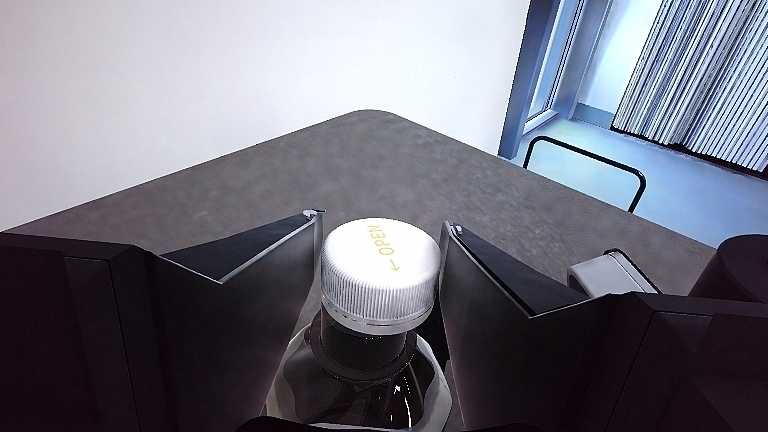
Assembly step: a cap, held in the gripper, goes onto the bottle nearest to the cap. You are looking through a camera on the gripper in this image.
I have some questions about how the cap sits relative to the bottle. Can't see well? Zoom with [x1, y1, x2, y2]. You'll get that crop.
[300, 200, 490, 390]
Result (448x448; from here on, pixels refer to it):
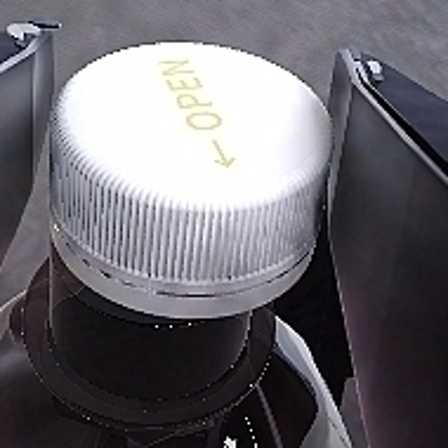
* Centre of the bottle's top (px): x=157, y=238
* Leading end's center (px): x=183, y=221
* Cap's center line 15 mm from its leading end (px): x=194, y=111
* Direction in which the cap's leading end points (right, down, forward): [-0.08, 0.86, 0.50]
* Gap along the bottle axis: 3.6 mm
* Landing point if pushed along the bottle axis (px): x=181, y=242

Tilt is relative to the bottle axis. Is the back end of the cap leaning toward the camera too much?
No

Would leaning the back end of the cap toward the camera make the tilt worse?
No

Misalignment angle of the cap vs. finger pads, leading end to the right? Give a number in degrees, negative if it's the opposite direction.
0.2
